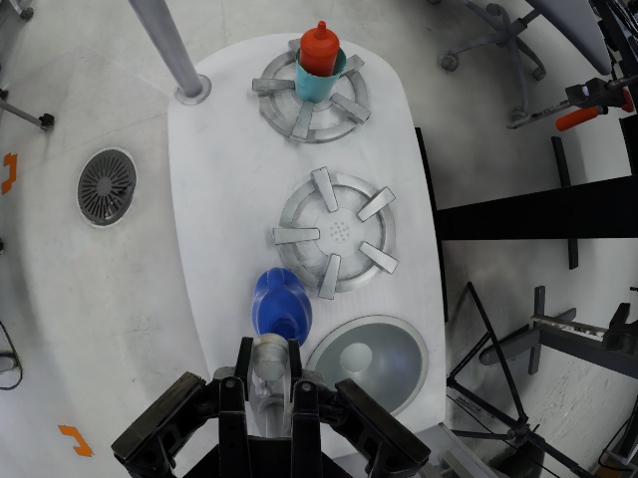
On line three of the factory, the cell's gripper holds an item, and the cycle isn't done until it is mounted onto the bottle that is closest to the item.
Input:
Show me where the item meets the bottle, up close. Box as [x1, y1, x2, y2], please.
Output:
[210, 290, 310, 390]
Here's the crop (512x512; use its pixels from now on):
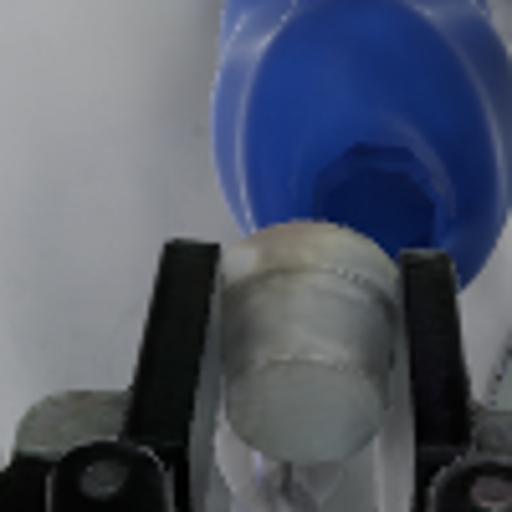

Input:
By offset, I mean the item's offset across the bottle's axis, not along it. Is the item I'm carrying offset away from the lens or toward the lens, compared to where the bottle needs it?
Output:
It's offset away from the lens.

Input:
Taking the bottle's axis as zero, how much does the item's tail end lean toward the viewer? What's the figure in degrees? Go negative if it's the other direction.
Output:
-17

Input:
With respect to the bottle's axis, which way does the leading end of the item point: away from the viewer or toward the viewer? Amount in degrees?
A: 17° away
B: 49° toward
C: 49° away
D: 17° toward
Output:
D

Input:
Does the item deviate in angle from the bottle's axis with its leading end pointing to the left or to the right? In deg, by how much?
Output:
Right, 2°
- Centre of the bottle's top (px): [378, 222]
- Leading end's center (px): [308, 292]
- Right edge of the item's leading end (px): [404, 291]
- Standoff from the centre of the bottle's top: 15 mm
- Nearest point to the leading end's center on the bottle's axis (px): [382, 258]
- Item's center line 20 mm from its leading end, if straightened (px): [307, 353]
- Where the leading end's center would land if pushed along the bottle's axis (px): [309, 254]
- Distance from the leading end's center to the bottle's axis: 11 mm
